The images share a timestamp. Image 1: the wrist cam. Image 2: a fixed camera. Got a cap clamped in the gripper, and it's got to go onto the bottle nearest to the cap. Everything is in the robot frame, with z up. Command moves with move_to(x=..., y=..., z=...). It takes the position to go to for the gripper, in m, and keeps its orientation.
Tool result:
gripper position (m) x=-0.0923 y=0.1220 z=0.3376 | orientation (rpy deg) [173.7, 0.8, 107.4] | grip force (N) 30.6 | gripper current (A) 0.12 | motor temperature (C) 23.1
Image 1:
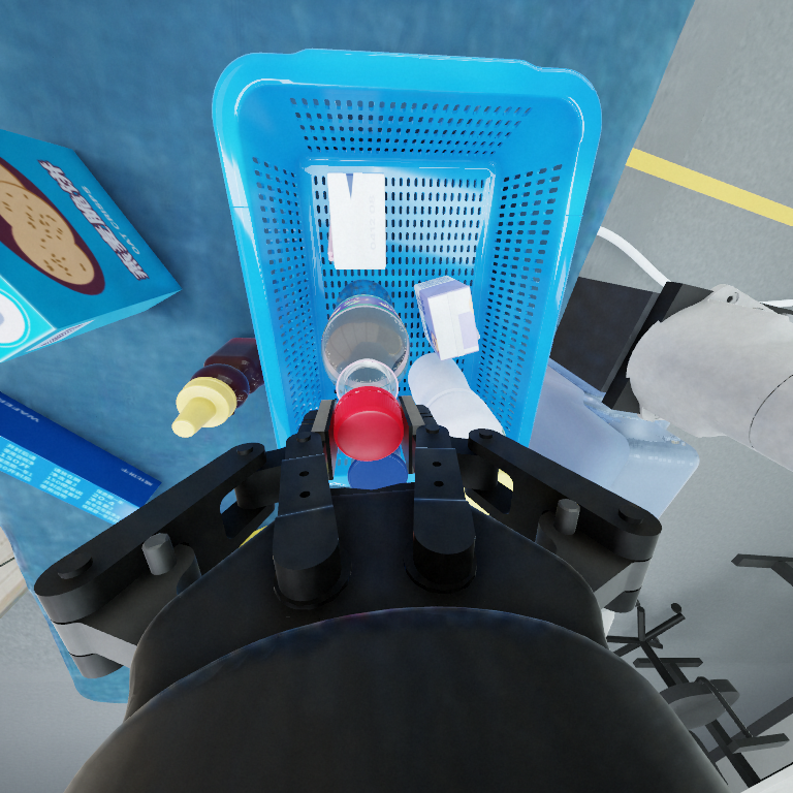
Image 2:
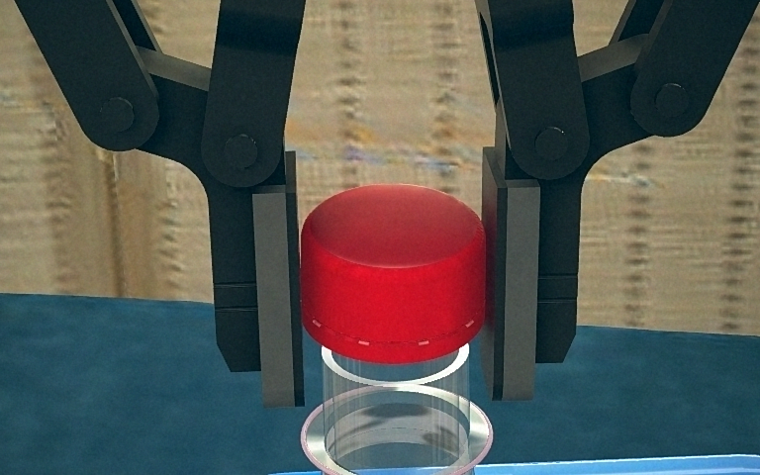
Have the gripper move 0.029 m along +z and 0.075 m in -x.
move_to(x=-0.1673, y=0.1220, z=0.3666)
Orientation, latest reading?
[173.7, 0.8, 107.4]
